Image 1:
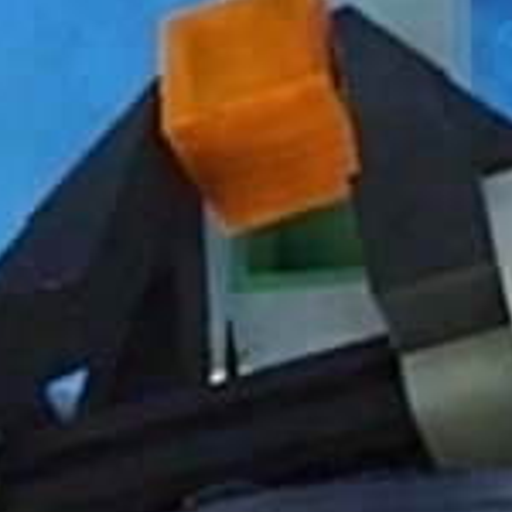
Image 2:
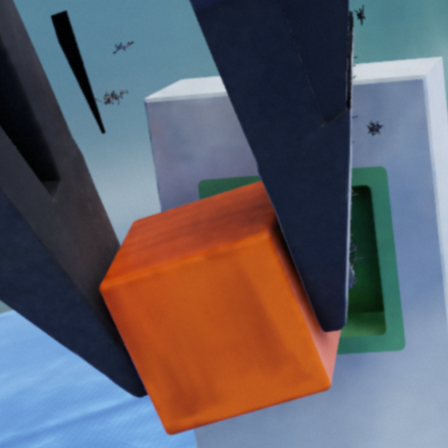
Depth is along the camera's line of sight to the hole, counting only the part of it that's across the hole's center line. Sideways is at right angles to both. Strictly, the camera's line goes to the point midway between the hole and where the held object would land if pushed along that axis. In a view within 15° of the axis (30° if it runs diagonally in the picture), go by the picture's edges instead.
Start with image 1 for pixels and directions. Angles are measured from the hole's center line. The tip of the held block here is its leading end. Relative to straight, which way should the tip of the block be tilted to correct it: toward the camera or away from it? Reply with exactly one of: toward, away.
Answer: away
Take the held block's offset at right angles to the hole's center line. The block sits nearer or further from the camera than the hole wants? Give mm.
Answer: Nearer, 8 mm.
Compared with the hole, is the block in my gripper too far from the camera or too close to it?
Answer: It's too close to the camera.
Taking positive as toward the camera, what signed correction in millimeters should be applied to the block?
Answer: -8 mm
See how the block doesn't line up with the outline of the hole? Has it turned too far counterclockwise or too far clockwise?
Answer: counterclockwise
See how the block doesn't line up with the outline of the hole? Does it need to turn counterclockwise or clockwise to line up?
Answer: clockwise
